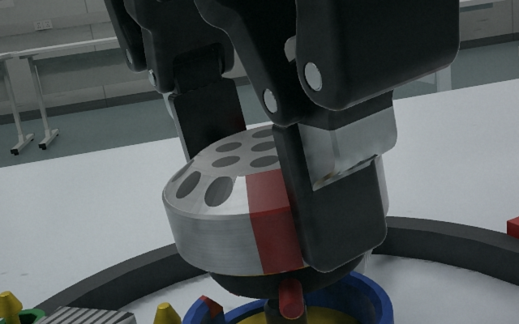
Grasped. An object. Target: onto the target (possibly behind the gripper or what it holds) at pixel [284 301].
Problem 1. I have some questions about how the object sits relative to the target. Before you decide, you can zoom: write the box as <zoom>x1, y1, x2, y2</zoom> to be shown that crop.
<zoom>180, 74, 430, 324</zoom>
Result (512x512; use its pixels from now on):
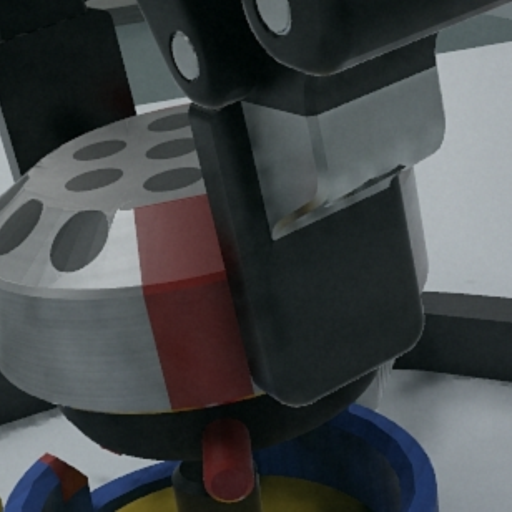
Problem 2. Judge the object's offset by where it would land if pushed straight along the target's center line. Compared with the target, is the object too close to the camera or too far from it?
Too far
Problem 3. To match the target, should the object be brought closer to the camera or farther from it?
Closer
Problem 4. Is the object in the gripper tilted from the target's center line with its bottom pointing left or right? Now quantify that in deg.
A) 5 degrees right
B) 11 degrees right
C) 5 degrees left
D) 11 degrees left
A
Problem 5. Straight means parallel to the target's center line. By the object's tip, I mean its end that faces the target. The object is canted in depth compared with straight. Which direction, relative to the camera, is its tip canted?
Away from the camera
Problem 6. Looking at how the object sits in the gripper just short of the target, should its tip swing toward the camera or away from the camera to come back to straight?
Its tip should swing 4° toward the camera.
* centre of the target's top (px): [213, 465]
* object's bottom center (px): [224, 368]
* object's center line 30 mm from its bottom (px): [181, 182]
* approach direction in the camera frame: [0.13, 0.95, 0.27]
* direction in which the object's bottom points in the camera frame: [0.21, 0.92, 0.33]
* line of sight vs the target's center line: 60 degrees
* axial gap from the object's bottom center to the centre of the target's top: 8.3 mm
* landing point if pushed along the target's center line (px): [230, 419]
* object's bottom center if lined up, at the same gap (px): [205, 411]
